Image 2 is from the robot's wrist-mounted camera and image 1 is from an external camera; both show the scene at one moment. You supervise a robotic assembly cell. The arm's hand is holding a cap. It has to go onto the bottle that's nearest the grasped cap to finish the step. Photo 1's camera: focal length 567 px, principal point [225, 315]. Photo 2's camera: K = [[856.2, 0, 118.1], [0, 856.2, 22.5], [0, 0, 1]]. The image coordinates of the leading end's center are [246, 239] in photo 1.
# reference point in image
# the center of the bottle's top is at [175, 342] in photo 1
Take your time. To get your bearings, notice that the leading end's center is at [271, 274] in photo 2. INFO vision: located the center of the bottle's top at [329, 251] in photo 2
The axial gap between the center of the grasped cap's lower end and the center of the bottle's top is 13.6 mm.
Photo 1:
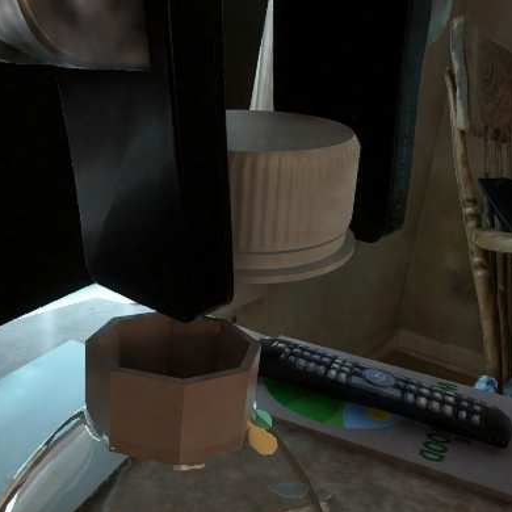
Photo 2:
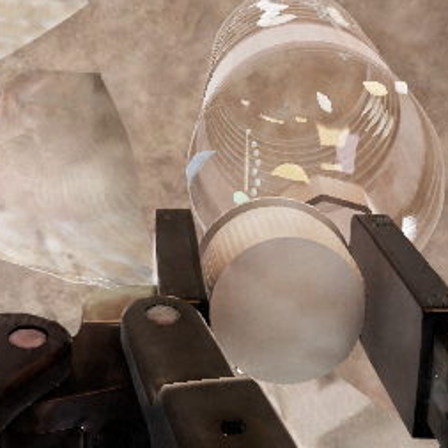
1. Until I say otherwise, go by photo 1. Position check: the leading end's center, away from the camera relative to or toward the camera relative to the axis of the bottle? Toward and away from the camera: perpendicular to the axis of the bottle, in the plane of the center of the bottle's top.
away
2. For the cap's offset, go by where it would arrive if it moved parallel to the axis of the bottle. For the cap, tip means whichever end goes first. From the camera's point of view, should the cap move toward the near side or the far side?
Toward the near side.
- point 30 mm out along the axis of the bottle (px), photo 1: [190, 115]
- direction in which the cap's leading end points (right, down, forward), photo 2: [0.00, -0.12, 0.99]
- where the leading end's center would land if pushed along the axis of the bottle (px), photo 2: [270, 244]
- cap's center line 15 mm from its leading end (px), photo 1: [250, 132]
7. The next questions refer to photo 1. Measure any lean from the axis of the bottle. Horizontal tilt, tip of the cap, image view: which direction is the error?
Right
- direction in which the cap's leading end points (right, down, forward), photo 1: [-0.02, 0.87, 0.49]
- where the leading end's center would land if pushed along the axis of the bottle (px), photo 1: [237, 325]
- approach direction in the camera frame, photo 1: [-0.09, 0.93, 0.36]
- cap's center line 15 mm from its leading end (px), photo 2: [286, 309]
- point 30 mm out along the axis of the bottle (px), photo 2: [345, 326]
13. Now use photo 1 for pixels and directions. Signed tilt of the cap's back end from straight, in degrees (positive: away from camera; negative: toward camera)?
-8°
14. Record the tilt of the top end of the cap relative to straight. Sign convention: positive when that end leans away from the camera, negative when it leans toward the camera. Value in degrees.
-8°
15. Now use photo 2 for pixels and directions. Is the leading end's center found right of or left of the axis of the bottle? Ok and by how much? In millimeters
left, 11.6 mm
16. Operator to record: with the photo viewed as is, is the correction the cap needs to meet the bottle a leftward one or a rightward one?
Rightward
